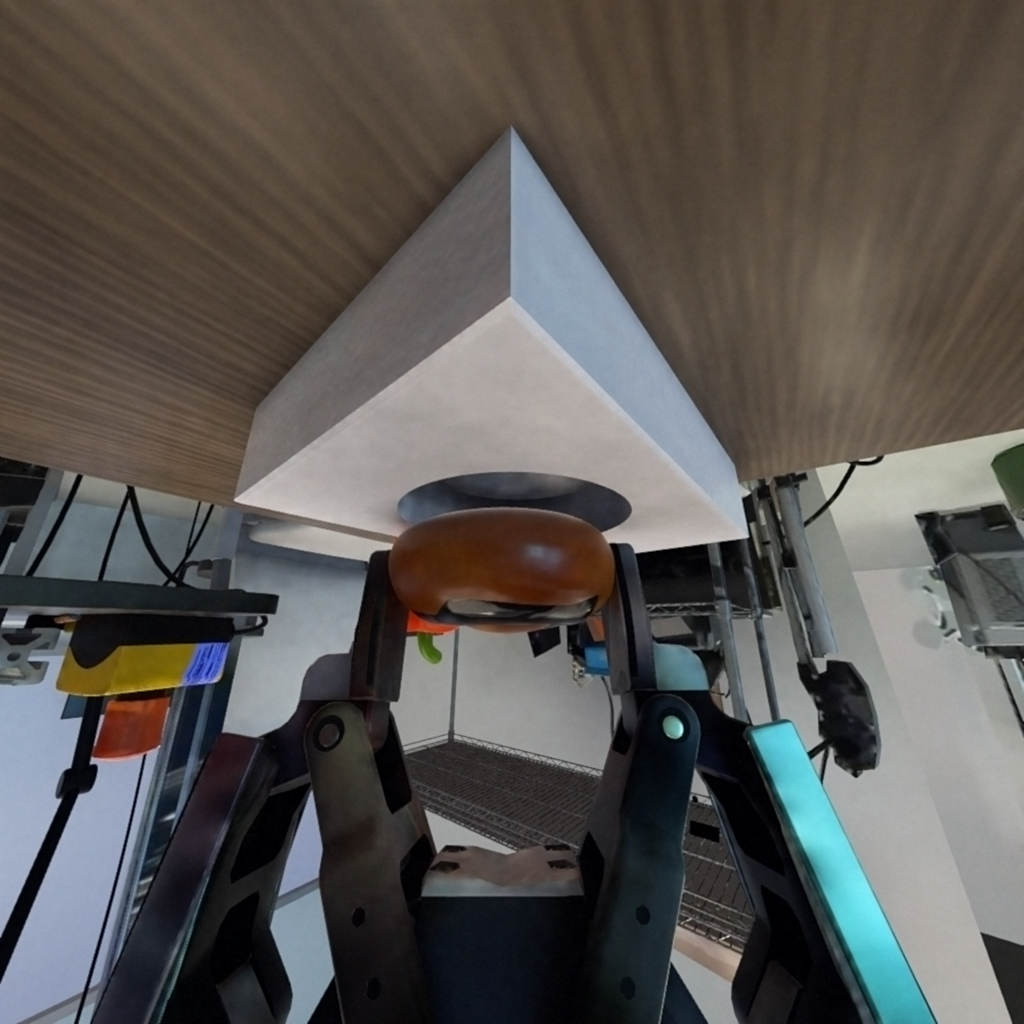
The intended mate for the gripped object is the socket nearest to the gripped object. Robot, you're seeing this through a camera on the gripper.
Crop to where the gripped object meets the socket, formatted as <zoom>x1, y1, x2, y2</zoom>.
<zoom>310, 300, 810, 800</zoom>
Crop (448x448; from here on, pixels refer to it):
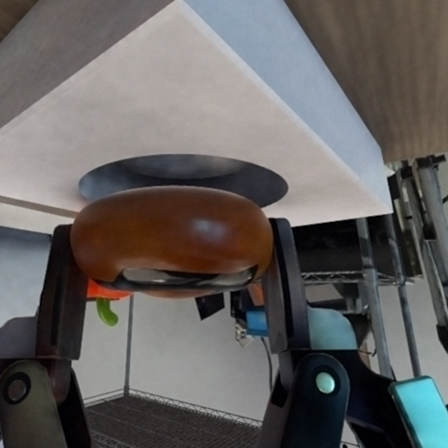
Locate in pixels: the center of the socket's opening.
[183, 195]
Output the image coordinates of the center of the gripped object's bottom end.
[171, 206]
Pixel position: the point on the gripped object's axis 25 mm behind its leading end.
[173, 283]
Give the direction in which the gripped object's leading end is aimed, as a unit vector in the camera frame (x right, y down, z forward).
[-0.03, -0.96, 0.29]
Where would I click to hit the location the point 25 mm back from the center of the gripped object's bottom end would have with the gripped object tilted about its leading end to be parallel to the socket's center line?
[170, 283]
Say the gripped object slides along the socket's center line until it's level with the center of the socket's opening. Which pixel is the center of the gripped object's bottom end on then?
[171, 200]
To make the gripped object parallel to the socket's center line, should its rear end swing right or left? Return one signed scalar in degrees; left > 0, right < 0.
2
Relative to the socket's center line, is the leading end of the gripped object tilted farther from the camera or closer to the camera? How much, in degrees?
Closer, 1 degree
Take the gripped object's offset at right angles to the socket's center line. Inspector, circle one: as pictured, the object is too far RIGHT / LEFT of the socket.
Left
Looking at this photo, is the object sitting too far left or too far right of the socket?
It's sitting too far left.
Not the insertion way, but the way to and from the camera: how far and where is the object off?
5.5 mm too far from the camera
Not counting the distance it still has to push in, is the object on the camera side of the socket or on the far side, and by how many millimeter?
On the far side, 5.5 mm.
